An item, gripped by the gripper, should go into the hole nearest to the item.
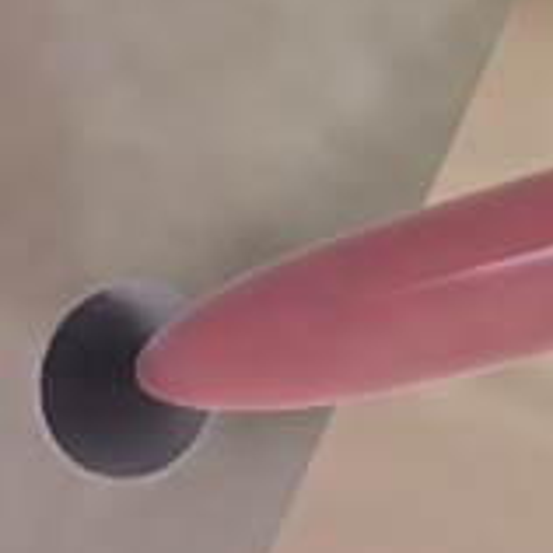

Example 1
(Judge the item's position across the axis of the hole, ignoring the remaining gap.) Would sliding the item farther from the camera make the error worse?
No
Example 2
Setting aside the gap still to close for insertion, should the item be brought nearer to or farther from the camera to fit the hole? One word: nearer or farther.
farther
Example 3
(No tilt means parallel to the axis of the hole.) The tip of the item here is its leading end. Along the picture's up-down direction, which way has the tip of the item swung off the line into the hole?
Downward
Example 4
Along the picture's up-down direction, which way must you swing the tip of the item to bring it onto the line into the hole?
Upward
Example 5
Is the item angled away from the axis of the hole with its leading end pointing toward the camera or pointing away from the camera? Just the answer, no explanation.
Away
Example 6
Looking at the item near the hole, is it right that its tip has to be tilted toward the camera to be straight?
Yes
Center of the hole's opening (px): [129, 381]
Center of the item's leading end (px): [157, 371]
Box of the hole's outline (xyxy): [40, 285, 214, 478]
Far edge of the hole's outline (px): [215, 379]
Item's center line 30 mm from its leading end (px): [431, 295]
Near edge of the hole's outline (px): [39, 383]
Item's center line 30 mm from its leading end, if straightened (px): [453, 363]
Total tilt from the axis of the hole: 8°
